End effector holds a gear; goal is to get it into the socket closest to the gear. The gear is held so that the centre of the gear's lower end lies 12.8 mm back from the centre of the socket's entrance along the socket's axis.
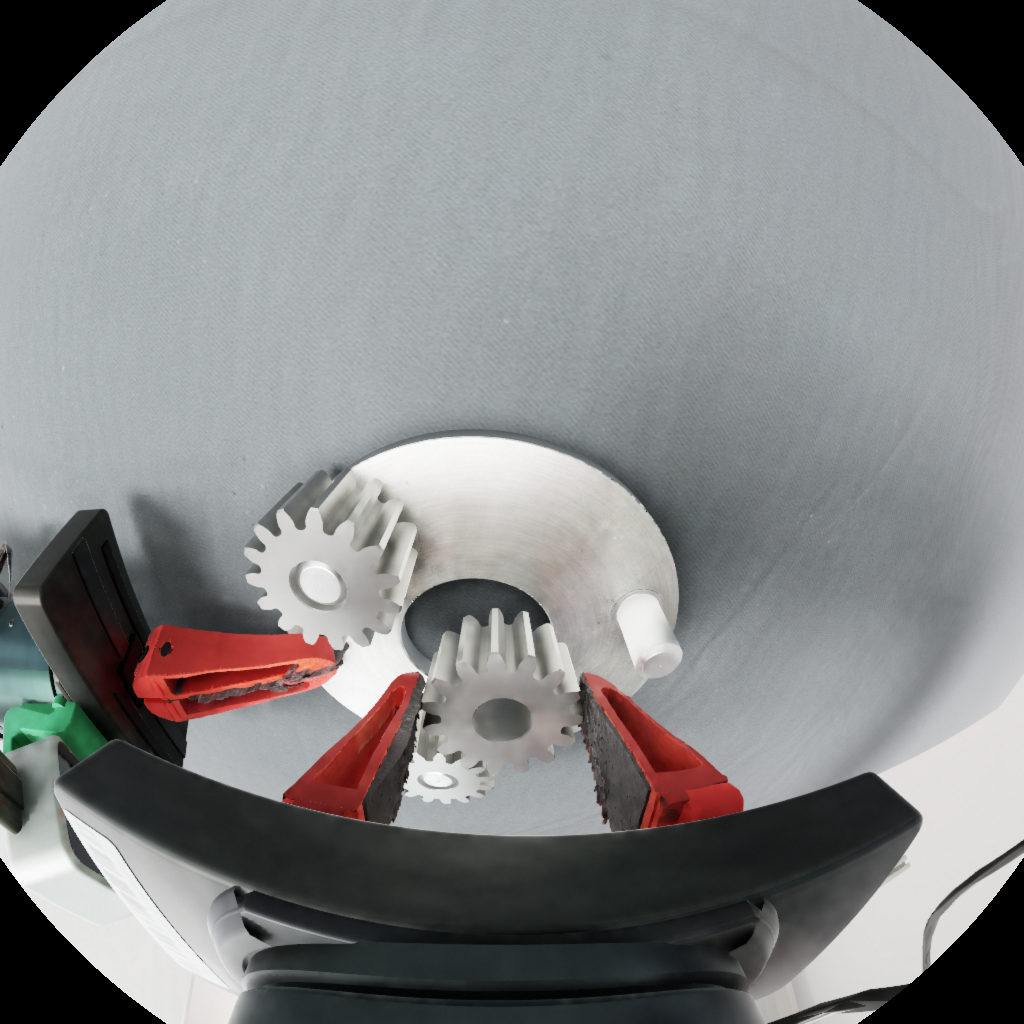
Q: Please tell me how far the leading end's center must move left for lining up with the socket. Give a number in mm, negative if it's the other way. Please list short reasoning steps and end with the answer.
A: Leading end at (501, 669), socket at (476, 641)
Gap along the axis ≈ 12.8 mm
Pushed straight in, it lands at (500, 641)
Its miss has a component of 24.4 px right
Scale that way ≈ 3.03 px/mm
Offset = 24.4 / 3.03 = 8.1 mm
Final answer: 8.1
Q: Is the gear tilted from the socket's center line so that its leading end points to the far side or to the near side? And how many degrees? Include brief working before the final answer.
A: If it were straight, the gear would be seen about 47° from end-on
It's seen about 33° from end-on
Its tail end leans 47 - 33 = 14° to the near side, so its leading end points to the far side
Final answer: 14° to the far side
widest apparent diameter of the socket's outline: 153 px
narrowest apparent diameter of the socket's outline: 110 px
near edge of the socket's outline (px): (475, 578)
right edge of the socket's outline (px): (552, 641)
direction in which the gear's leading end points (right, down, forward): [-0.03, -0.21, 0.98]
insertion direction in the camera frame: [-0.04, -0.44, 0.90]
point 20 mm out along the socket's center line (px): (474, 686)
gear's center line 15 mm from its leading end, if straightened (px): (502, 706)
